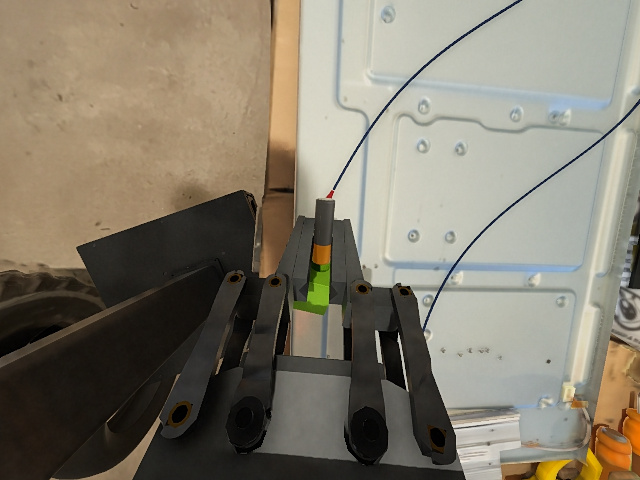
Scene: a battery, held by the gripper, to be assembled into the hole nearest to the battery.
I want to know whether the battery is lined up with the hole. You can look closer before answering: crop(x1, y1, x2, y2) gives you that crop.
crop(260, 190, 360, 290)
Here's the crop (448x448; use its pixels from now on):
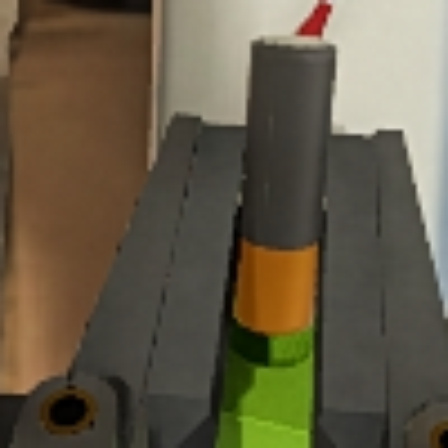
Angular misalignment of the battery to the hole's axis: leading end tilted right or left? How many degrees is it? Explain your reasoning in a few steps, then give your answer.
Leading end at (273, 325)
50 mm back along its center line: (294, 42)
If it were straight, that would be at (361, 81)
The difference has a component of 78.5 px left
At about 6.59 px/mm, that's 78.5 / 6.59 = 11.9 mm
Its back end leans asin(11.9 / 50) = 14° that way, so its leading end points right
Final answer: Right, 14°
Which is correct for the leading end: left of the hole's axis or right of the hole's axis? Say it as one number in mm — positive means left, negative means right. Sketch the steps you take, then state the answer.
Leading end at (273, 325), hole at (267, 333)
Gap along the axis ≈ 2.7 mm
Pushed straight in, it lands at (269, 335)
Its miss has a component of 2.4 px right
Scale that way ≈ 5.58 px/mm
Offset = 2.4 / 5.58 = 0.4 mm
Final answer: -0.4
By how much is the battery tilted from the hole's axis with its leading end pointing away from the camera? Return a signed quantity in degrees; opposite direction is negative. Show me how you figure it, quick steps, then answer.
If it were straight, the battery would be seen about 49° from end-on
It's seen about 63° from end-on
Its back end leans 63 - 49 = 14° away from the camera, so its leading end points toward the camera
Final answer: -14
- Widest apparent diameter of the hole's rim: 94 px
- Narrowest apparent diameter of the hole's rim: 63 px
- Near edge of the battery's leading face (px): (265, 340)
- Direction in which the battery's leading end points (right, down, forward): [-0.06, 0.93, 0.36]
